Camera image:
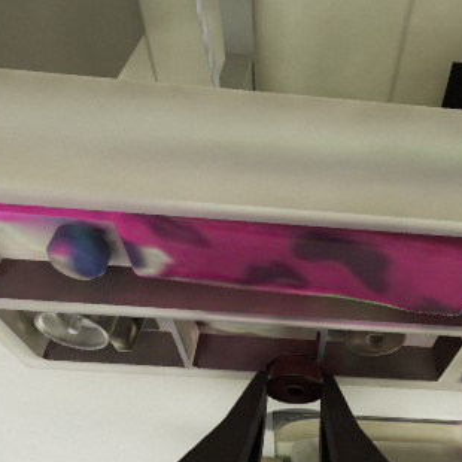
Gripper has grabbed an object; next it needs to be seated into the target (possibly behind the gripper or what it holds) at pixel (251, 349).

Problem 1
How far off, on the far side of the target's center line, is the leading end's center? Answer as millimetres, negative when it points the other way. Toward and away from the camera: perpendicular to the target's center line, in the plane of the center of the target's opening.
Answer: +9
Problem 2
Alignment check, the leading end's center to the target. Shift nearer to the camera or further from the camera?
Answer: nearer
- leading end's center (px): [296, 369]
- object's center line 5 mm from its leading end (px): [295, 381]
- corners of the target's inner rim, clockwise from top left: [172, 318], [322, 328], [315, 374], [191, 368]
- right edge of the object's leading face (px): [325, 372]
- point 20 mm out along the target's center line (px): [243, 406]
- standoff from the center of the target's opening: 1 mm
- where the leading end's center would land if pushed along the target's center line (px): [296, 367]
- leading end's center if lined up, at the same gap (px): [250, 351]
